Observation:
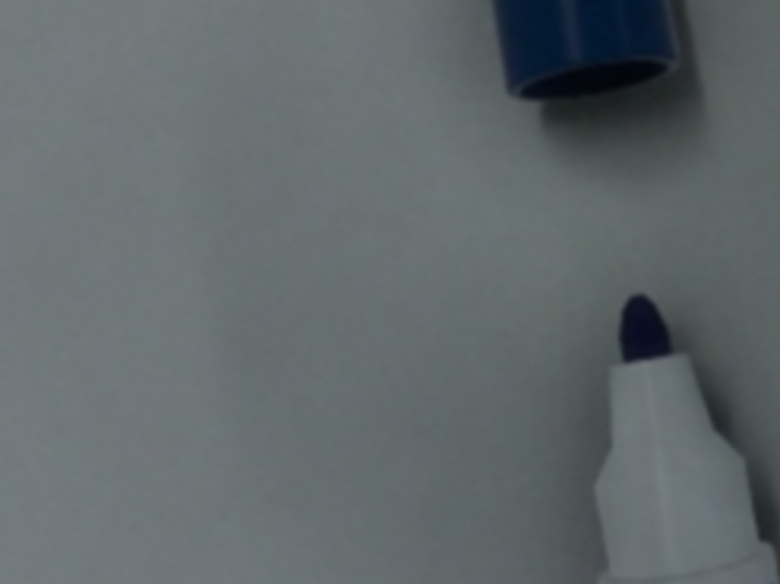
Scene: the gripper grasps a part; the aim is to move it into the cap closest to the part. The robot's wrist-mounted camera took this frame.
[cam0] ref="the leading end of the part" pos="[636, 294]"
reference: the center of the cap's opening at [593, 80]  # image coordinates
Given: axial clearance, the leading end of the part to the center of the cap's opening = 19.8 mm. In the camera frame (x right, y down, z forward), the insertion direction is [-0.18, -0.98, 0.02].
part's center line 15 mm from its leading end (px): [666, 461]
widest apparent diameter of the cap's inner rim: 149 px
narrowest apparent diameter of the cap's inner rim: 28 px
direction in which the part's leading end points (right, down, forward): [-0.18, -0.97, 0.15]
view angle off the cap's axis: 79°
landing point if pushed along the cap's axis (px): [596, 76]
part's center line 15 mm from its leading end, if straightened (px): [666, 458]
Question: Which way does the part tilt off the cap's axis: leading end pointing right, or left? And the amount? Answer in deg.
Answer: 0°
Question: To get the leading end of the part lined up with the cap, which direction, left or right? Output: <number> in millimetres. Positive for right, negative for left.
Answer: -0.3
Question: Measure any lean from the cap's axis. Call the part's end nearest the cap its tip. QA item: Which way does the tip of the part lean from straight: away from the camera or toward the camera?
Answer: The tip leans 7° away from the camera.
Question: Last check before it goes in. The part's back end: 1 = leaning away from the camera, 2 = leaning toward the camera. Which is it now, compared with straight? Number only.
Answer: 2
